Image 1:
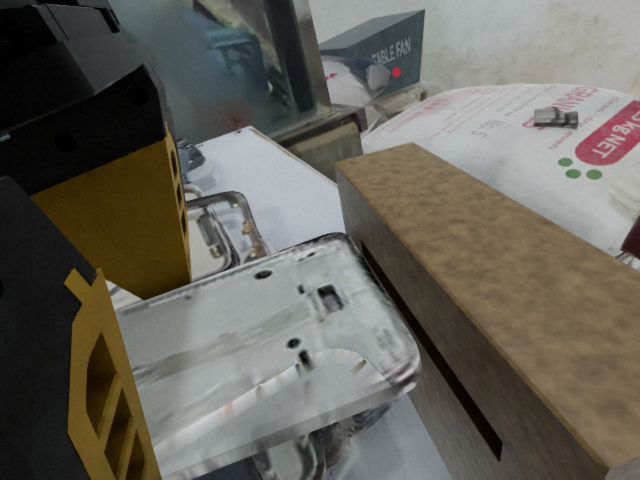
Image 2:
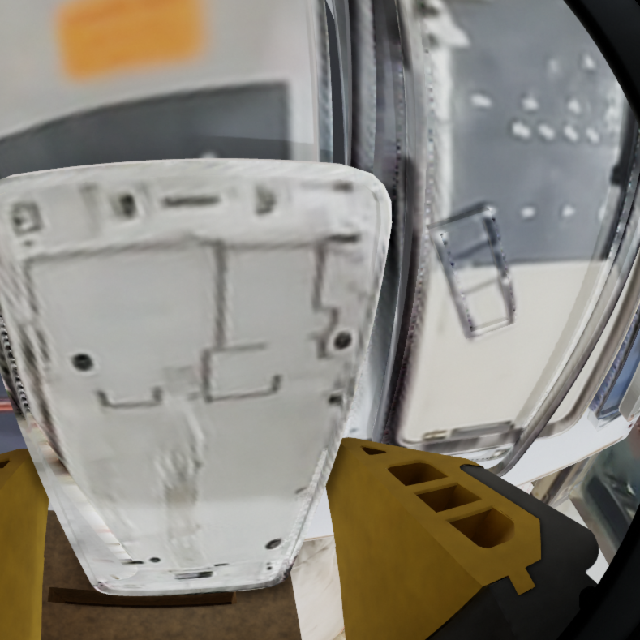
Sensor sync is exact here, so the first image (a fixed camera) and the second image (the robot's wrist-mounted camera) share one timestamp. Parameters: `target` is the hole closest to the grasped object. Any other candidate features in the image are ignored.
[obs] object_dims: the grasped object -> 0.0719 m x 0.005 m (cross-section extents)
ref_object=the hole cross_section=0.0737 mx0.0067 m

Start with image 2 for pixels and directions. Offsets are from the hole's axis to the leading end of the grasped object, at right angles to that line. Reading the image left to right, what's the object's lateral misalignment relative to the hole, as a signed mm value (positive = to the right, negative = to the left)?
+20.0 mm
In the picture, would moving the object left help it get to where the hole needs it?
Yes
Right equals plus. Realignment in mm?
-20.0 mm
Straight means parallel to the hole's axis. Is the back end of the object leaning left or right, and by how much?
Right, 2°
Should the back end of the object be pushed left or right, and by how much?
Left, 2°
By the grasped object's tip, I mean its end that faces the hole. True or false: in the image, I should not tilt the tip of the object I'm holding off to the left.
True
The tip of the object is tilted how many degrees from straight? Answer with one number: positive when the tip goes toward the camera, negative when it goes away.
+5°
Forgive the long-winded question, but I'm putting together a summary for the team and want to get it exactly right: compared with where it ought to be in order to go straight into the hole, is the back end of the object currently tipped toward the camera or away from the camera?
Away
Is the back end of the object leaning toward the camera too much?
No
